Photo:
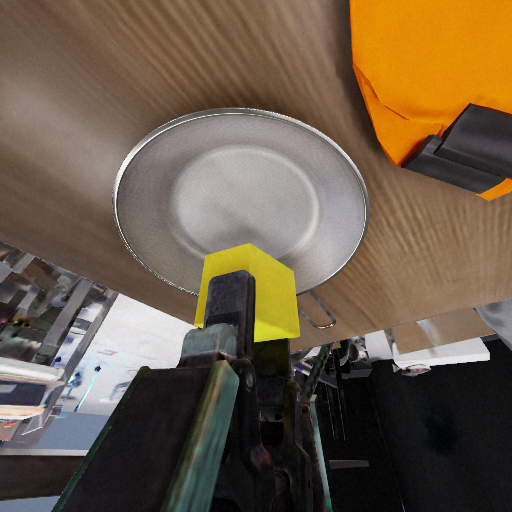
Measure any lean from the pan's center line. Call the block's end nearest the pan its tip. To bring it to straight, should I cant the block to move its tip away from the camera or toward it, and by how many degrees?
Tip away from the camera, 6°

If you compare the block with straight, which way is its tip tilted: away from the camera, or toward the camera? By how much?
Toward the camera, 6 degrees

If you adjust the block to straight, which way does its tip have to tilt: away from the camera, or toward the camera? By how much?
Away from the camera, 6 degrees

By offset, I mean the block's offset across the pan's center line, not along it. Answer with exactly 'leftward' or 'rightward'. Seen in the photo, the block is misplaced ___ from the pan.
rightward

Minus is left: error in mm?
6 mm

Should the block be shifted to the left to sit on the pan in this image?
Yes

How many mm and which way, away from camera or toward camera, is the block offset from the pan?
11 mm away from the camera.

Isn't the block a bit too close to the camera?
No
